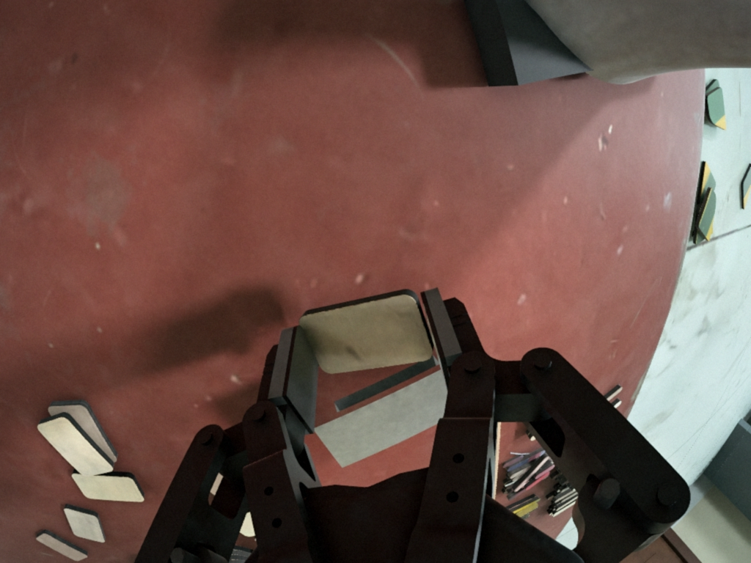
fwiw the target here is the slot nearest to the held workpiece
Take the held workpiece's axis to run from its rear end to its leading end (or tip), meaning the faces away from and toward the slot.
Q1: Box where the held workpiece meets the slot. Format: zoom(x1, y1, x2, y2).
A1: zoom(290, 250, 490, 450)
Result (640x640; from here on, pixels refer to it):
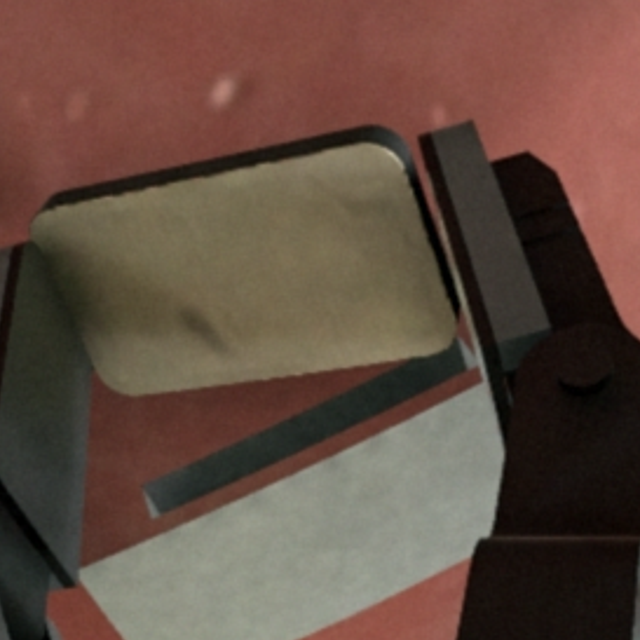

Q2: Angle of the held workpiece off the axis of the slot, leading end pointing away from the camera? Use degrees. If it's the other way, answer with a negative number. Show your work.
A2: Leading end at (281, 365)
20 mm back along its center line: (224, 232)
If it were straight, that would be at (228, 245)
The difference has a component of 15.5 px away from the camera
At about 4.93 px/mm, that's 15.5 / 4.93 = 3.1 mm
Its rear end leans asin(3.1 / 20) = 9° that way, so its leading end points towards the camera
=> -9

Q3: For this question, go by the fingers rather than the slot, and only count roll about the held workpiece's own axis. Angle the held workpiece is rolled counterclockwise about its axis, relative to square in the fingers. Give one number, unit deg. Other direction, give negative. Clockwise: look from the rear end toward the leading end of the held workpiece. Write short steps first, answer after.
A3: Across its leading end, its midline runs from (122, 386) to (458, 338)
Square in the fingers, that would run from (113, 414) to (457, 311)
So it's rolled about 15° clockwise
=> -15

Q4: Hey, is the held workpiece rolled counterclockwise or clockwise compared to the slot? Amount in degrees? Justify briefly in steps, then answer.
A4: Across its leading end, its midline runs from (122, 386) to (458, 338)
Matched to the slot, that would run from (113, 440) to (445, 289)
So it's rolled about 29° clockwise
=> Clockwise, 29°

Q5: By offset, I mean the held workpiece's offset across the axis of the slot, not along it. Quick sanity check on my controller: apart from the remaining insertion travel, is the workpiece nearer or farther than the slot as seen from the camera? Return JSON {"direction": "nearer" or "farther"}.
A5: {"direction": "nearer"}

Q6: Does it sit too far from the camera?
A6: No.

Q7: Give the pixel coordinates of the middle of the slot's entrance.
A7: (309, 427)

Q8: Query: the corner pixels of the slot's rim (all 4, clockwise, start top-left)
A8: (140, 485), (458, 336), (479, 364), (151, 519)

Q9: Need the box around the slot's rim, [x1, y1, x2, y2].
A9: [140, 336, 479, 519]

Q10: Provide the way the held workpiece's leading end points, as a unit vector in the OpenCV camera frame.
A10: [0.34, 0.88, 0.35]

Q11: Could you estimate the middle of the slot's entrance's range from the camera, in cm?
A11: 16.7 cm

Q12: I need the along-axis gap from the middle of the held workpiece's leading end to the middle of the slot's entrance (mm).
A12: 19.0 mm

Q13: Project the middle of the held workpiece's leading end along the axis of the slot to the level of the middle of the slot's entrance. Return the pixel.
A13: (324, 462)
